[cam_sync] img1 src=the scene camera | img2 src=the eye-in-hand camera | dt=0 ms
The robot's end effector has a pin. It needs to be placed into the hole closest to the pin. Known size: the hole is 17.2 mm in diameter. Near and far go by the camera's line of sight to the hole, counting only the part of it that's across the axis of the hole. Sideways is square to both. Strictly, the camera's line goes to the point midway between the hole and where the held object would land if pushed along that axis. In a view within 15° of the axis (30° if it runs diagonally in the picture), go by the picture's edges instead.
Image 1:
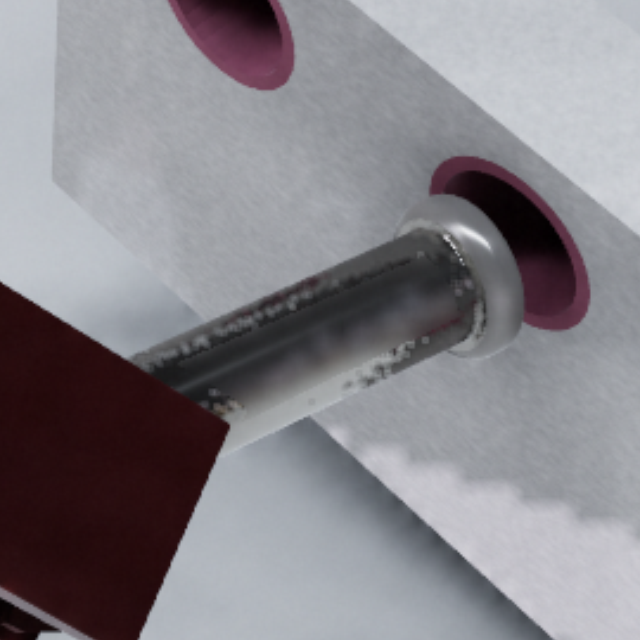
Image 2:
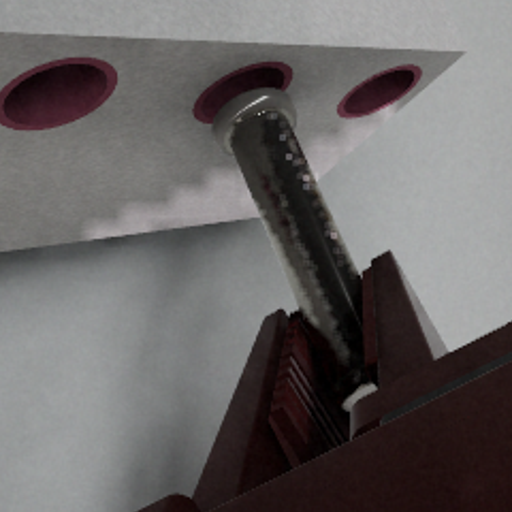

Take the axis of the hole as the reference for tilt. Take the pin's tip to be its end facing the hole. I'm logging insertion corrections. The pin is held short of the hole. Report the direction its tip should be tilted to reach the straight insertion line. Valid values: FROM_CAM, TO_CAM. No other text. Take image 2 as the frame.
TO_CAM
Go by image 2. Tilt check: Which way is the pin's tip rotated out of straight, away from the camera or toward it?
The tip is rotated 13° away from the camera.
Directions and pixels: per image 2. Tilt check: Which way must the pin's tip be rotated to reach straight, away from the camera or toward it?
The tip must be rotated 13° toward the camera.
